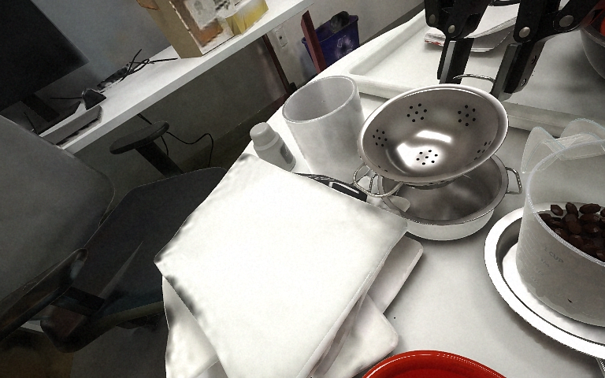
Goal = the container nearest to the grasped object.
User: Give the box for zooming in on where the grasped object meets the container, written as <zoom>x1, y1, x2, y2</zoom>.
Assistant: <zoom>280, 60, 520, 300</zoom>
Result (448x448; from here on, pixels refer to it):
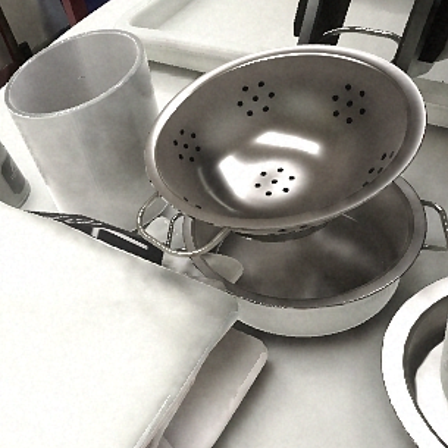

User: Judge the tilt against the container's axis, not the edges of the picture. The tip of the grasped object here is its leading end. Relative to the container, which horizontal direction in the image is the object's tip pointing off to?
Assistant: Right

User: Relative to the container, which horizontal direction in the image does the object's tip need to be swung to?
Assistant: Left
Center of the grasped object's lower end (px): (275, 191)
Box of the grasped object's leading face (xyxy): [211, 146, 348, 242]
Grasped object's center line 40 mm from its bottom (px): (267, 128)
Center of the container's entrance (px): (292, 217)
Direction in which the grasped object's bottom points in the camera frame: [0.43, 0.56, 0.71]
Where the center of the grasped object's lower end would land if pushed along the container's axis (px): (276, 213)
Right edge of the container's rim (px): (411, 211)
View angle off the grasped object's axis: 40°
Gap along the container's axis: 15 mm

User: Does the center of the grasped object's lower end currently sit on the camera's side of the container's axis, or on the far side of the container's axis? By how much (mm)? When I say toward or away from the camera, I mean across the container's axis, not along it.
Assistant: Far side, 3 mm

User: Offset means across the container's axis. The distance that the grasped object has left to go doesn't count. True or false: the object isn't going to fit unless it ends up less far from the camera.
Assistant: True
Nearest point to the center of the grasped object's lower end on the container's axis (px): (291, 195)

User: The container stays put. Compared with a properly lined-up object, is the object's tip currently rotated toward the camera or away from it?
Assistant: The tip is rotated 5° away from the camera.

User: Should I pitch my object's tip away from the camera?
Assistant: No.
